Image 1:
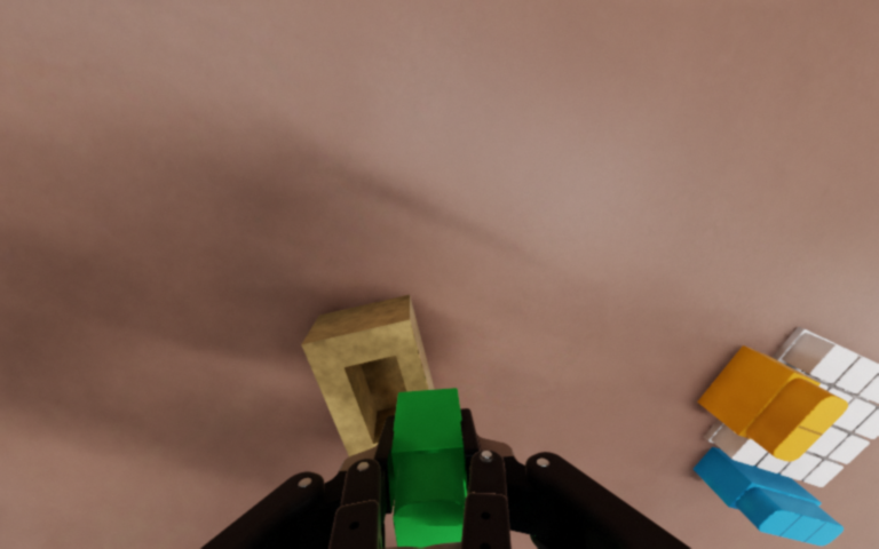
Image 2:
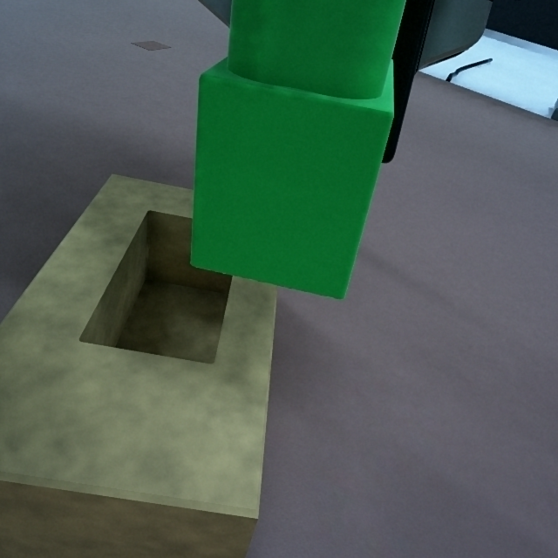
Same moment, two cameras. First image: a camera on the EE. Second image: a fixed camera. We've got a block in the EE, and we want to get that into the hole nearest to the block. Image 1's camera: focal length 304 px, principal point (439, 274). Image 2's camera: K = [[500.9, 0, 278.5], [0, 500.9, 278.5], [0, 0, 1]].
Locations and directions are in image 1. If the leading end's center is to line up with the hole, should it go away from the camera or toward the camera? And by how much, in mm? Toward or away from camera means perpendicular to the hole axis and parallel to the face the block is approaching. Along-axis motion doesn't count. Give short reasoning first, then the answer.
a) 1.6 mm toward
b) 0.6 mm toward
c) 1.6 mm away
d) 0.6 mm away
Image 1: leading end at (431, 436), hole at (383, 402)
Image 2: leading end at (291, 213), hole at (175, 274)
Let g be the gap along the axis, d the offset away from image 1's camera, and s the offset to the right in image 1
s ≈ 28.6 mm
In image 1 it looks 16.5 mm out along the axis: 0.67 g + 0.74 d - 0.07 s = 16.5
In image 2 it looks 17.3 mm out along the axis: 0.79 g - 0.56 d - 0.24 s = 17.3
Solving: g = 29.4 mm, d = -1.6 mm
Answer: c

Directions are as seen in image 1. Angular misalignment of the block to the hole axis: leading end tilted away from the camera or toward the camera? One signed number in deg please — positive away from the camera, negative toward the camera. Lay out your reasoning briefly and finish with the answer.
If it were straight, the block would be seen about 47° from end-on
It's seen about 46° from end-on
Its rear end leans 47 - 46 = 1° toward the camera, so its leading end points away from the camera
Answer: 1

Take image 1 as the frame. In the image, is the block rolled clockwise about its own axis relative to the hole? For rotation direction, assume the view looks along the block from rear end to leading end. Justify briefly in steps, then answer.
Across its leading end, its midline runs from (403, 438) to (459, 433)
Matched to the hole, that would run from (404, 441) to (459, 430)
So it's rolled about 8° clockwise
Answer: Yes

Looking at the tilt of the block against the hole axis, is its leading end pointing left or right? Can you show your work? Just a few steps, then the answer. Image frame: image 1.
Leading end at (431, 436)
50 mm back along its center line: (433, 537)
If it were straight, that would be at (441, 538)
The difference has a component of 7.4 px left
At about 2.47 px/mm, that's 7.4 / 2.47 = 3.0 mm
Its rear end leans asin(3.0 / 50) = 3° that way, so its leading end points right
Answer: Right
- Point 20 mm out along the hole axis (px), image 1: (381, 427)
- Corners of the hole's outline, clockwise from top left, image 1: (343, 367), (395, 355), (419, 432), (373, 444)
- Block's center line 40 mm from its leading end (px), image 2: (322, 39)
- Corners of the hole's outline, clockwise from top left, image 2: (148, 209), (242, 228), (214, 364), (77, 341)
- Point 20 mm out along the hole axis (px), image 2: (180, 214)
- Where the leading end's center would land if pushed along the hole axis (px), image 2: (270, 303)
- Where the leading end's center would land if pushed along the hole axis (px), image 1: (428, 398)
